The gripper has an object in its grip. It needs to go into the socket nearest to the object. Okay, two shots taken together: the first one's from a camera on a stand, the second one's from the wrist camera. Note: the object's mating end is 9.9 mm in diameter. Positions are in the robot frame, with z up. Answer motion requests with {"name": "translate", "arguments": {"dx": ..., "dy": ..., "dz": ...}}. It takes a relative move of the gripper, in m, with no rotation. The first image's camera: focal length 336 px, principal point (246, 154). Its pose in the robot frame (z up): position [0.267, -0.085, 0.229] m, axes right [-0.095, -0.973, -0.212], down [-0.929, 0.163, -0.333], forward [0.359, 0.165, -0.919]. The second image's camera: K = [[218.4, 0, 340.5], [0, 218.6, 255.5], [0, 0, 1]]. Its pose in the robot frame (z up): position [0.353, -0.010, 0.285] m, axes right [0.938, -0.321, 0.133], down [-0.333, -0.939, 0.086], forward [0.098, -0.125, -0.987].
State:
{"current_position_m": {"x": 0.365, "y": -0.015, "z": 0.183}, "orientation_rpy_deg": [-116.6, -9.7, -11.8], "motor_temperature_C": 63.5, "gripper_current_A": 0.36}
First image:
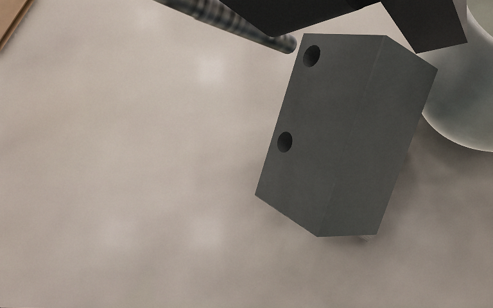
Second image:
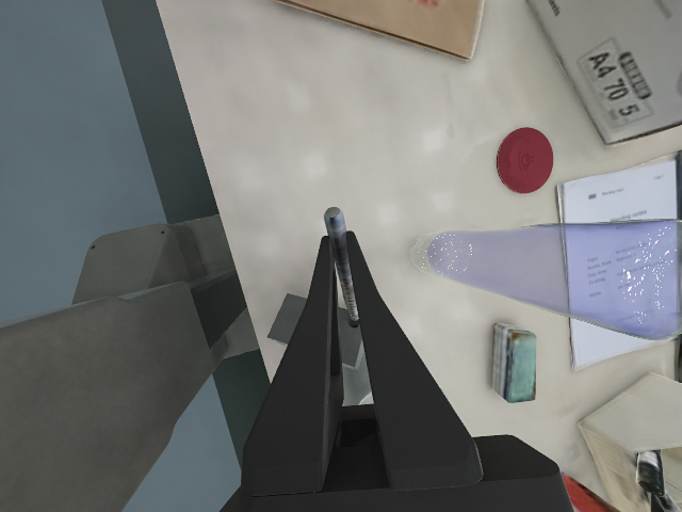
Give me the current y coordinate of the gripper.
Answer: -0.015 m

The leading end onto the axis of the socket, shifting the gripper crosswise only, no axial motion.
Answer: {"name": "translate", "arguments": {"dx": -0.002, "dy": -0.001, "dz": 0.001}}
